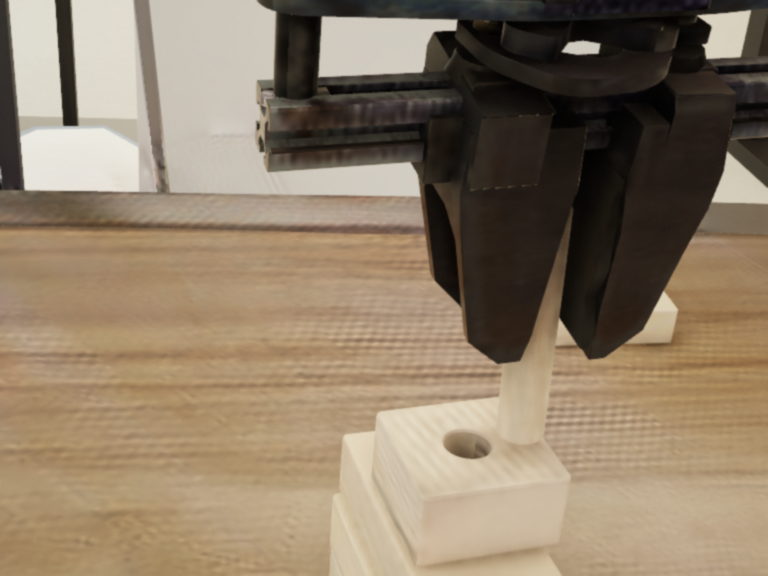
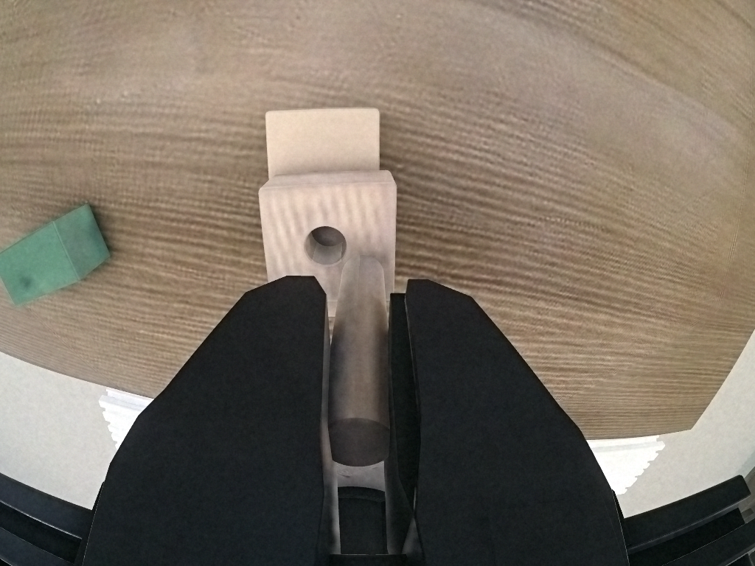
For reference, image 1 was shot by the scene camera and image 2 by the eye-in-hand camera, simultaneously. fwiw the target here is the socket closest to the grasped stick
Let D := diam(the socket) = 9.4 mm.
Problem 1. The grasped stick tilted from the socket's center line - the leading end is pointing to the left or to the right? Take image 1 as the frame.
Right
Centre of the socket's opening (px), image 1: [467, 442]
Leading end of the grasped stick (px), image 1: [519, 431]
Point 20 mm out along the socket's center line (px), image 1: [479, 354]
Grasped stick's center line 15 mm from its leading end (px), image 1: [527, 365]
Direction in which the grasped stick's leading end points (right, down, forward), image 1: [-0.04, 0.89, 0.46]
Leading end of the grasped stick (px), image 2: [362, 273]
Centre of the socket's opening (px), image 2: [325, 247]
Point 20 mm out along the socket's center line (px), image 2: [316, 287]
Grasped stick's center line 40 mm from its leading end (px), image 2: [358, 400]
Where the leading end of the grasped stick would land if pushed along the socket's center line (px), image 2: [362, 265]
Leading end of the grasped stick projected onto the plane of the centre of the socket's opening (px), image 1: [516, 450]
